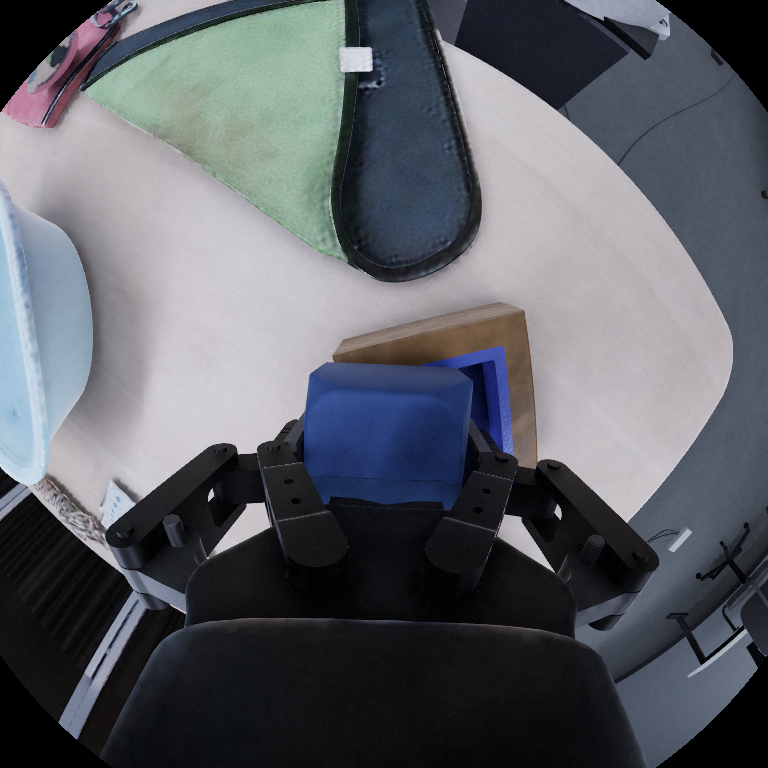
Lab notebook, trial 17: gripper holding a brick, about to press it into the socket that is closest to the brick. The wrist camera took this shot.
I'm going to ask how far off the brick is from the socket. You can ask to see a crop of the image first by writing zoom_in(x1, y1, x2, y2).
zoom_in(150, 270, 540, 660)
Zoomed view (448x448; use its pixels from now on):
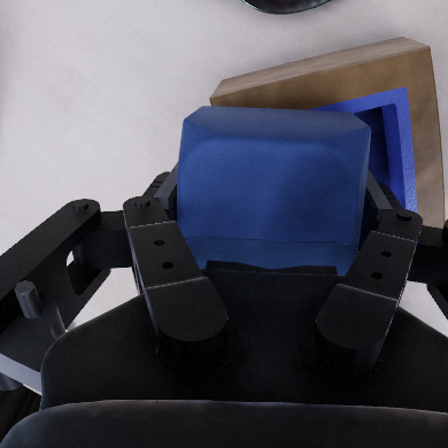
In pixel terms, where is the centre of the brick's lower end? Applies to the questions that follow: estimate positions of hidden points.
(273, 183)
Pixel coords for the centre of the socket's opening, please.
(337, 186)
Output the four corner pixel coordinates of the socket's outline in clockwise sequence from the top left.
(249, 137), (395, 102), (409, 226), (285, 255)
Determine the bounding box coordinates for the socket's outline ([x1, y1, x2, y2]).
[249, 102, 409, 255]
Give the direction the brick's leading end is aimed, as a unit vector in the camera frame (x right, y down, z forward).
[0.02, -0.20, 0.98]
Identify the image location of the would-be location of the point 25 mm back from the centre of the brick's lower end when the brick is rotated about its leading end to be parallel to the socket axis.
(272, 214)
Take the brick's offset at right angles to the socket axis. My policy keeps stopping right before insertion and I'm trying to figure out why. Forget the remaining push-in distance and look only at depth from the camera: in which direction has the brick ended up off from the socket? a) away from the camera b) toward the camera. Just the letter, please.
b
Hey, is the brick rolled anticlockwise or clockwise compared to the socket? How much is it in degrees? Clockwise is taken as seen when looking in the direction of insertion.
clockwise, 17°
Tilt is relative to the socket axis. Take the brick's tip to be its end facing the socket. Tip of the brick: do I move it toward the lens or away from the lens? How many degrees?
Toward the lens, 8°
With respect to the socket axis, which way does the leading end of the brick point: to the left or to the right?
left
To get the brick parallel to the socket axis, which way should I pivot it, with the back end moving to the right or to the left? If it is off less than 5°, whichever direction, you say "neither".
neither
